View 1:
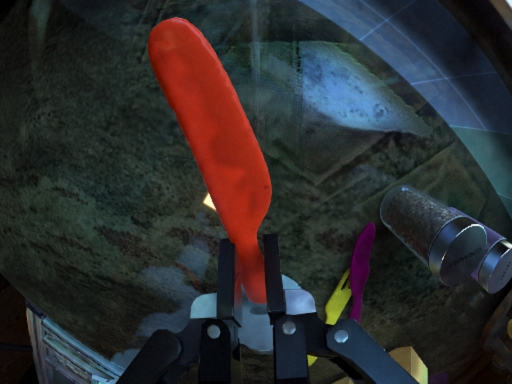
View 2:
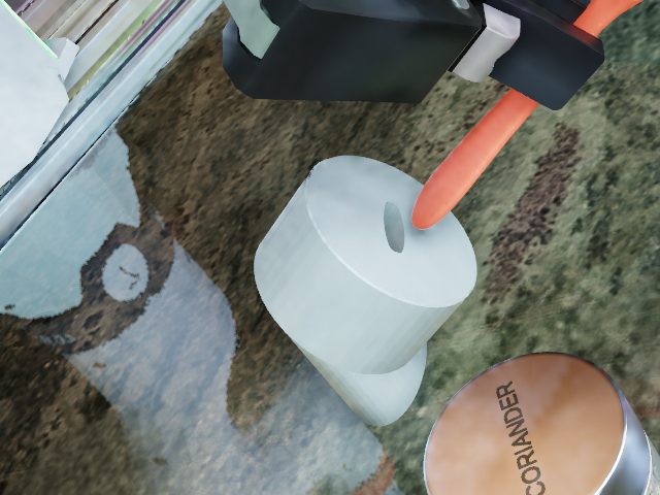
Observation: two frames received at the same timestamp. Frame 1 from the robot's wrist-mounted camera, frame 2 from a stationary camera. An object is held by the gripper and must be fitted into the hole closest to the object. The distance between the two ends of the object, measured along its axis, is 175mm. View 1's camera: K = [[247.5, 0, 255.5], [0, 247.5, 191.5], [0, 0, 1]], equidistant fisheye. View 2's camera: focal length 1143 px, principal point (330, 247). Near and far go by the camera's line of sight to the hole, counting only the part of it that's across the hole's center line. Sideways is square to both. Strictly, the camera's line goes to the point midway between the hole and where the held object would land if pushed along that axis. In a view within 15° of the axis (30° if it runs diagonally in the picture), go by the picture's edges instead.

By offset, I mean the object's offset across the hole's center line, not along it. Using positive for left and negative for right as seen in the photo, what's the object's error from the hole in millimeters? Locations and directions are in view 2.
-4 mm
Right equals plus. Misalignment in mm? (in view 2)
4 mm
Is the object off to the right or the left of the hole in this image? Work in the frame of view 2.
The right
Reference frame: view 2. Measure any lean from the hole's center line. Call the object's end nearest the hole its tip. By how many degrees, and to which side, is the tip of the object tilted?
3° to the left
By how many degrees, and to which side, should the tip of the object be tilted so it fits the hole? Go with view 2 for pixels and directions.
3° to the right
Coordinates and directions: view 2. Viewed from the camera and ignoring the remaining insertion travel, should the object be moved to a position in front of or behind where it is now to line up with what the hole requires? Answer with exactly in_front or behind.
in_front
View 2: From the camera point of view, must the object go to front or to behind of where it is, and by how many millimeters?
To front, 3 mm
